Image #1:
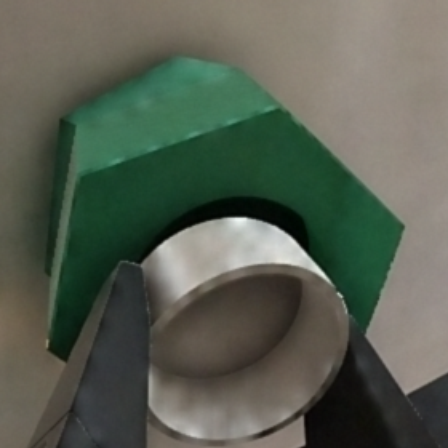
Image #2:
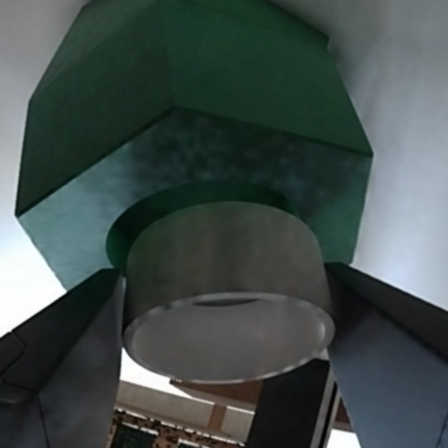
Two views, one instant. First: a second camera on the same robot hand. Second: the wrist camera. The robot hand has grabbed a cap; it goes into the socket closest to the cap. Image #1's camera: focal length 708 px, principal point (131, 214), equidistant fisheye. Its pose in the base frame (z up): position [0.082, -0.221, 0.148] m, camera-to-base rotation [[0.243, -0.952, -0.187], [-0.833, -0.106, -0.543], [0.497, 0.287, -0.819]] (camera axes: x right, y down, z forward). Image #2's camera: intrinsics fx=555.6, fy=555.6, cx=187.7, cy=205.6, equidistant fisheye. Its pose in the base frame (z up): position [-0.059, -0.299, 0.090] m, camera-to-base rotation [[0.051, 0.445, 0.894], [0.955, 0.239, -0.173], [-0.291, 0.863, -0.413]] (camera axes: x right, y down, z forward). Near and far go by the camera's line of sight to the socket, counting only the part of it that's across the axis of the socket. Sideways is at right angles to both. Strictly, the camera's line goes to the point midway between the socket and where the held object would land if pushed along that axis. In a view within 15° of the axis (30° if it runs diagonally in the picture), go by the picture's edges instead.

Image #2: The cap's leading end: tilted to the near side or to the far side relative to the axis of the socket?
Far side
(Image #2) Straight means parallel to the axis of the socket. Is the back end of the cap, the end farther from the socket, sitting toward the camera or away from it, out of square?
Toward the camera
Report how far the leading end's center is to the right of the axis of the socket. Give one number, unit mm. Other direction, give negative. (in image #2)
3.5
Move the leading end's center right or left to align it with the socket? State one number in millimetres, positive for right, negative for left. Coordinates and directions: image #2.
-3.5
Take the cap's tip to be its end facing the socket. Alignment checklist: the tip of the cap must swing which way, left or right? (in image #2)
left
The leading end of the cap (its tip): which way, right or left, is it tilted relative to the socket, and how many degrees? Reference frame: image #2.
Right, 5°
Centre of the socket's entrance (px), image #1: (229, 291)
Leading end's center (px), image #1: (215, 302)
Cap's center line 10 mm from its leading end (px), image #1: (229, 331)
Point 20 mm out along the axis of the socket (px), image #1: (251, 347)
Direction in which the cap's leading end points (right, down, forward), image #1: [-0.16, -0.43, 0.89]
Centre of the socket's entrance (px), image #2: (204, 245)
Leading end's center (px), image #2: (224, 256)
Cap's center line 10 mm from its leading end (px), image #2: (226, 300)
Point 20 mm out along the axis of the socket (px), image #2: (217, 334)
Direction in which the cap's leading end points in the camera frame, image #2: [-0.01, -0.78, 0.62]
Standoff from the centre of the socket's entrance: 3.9 mm
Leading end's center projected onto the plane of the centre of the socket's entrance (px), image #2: (221, 240)
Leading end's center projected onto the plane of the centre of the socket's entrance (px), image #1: (211, 292)
